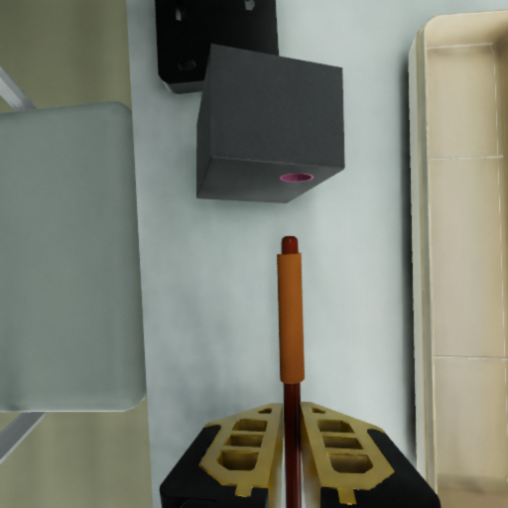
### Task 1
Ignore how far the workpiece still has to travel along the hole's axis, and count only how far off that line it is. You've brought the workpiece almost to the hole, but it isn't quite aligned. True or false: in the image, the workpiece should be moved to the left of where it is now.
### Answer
False
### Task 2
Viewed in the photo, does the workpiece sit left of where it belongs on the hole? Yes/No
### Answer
Yes
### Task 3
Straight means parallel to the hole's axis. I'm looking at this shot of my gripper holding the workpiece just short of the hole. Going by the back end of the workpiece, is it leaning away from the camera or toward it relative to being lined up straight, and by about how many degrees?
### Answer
Away from the camera, 3°
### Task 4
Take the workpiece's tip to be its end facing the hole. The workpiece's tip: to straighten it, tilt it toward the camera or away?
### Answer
Away, by 3°.
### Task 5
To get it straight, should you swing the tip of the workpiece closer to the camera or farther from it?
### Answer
farther
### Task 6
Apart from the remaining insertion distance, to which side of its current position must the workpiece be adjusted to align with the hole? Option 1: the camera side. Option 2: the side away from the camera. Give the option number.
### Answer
1
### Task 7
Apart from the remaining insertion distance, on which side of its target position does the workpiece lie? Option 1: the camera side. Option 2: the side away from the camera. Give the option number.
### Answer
2
